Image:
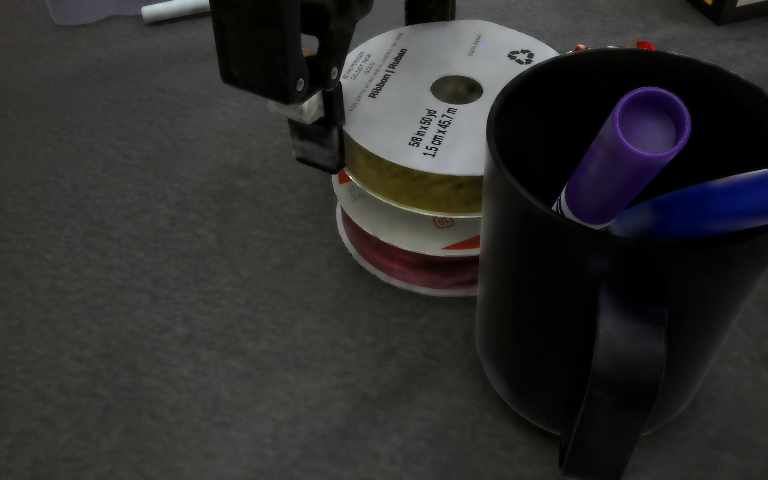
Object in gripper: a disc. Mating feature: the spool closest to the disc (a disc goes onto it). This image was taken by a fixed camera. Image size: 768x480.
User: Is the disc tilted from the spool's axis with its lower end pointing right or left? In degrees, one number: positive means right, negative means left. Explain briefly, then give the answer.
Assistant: Lower end at (452, 132)
20 mm back along its center line: (456, 91)
If it were straight, that would be at (454, 91)
The difference has a component of 2.0 px right
At about 2.59 px/mm, that's 2.0 / 2.59 = 0.8 mm
Its tail end leans asin(0.8 / 20) = 2° that way, so its lower end points left
So: -2

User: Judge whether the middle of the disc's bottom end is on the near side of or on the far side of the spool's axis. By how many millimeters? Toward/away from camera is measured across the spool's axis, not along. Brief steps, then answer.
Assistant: Lower end at (452, 132), spool at (449, 165)
Gap along the axis ≈ 13.2 mm
Pushed straight on, it lands at (451, 157)
Its miss has a component of 8.8 px to the far side
Scale that way ≈ 1.58 px/mm
Offset = 8.8 / 1.58 = 5.6 mm
So: 5.6 mm to the far side

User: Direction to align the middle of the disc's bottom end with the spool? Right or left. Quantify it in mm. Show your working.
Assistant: Lower end at (452, 132), spool at (449, 165)
Gap along the axis ≈ 13.2 mm
Pushed straight on, it lands at (451, 157)
Its miss has a component of 1.9 px right
Scale that way ≈ 2.4 px/mm
Offset = 1.9 / 2.4 = 0.8 mm
So: 0.8 mm left

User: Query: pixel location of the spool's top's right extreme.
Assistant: (571, 168)

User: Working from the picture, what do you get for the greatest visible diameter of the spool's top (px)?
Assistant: 239

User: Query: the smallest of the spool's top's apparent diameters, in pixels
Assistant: 159

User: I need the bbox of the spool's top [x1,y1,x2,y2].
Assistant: [332, 94, 571, 254]

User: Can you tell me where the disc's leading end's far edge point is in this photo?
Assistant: (455, 63)

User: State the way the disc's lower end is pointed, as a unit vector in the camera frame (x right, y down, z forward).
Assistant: [0.00, 0.68, 0.73]

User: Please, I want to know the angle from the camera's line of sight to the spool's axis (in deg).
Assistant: 49

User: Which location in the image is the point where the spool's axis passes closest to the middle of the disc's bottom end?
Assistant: (450, 141)
